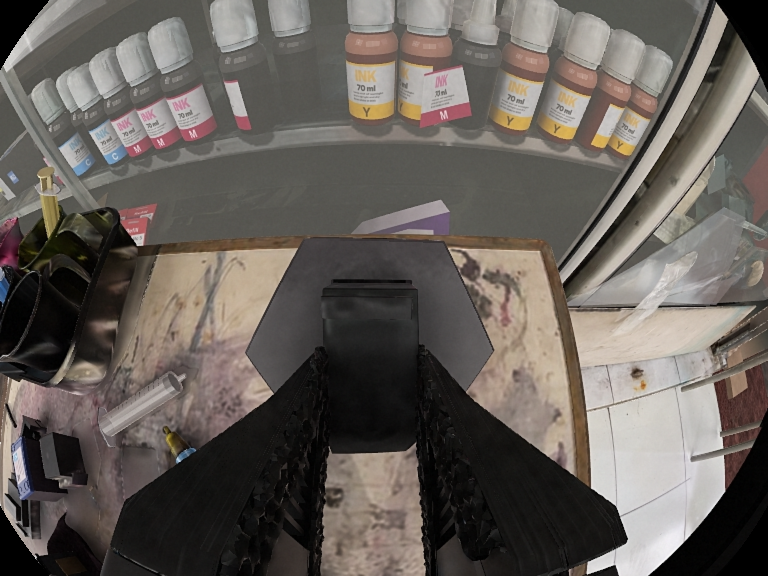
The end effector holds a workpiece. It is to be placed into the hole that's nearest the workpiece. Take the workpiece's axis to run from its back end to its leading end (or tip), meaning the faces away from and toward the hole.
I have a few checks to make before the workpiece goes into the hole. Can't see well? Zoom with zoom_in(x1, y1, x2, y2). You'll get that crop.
zoom_in(260, 220, 490, 450)
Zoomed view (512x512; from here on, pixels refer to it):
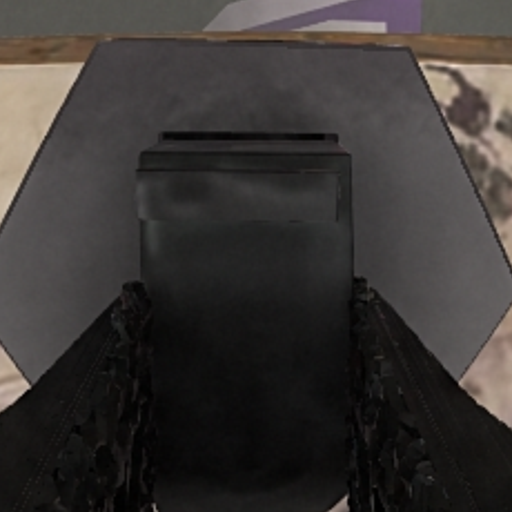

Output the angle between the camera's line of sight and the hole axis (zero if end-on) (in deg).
23.3 degrees

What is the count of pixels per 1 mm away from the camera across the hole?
5.4

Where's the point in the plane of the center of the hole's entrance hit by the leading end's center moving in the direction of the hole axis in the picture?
[252, 302]

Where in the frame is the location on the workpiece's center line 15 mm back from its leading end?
[251, 346]

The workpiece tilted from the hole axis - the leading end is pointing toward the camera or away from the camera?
away

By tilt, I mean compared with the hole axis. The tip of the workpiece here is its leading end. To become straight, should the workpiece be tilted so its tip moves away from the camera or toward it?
It should be tilted so its tip moves toward the camera.

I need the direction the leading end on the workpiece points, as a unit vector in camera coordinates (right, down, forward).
[-0.01, -0.09, 1.00]

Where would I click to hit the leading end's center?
[253, 312]

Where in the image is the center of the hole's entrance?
[251, 302]

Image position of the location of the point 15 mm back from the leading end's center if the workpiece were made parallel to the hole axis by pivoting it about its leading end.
[261, 354]
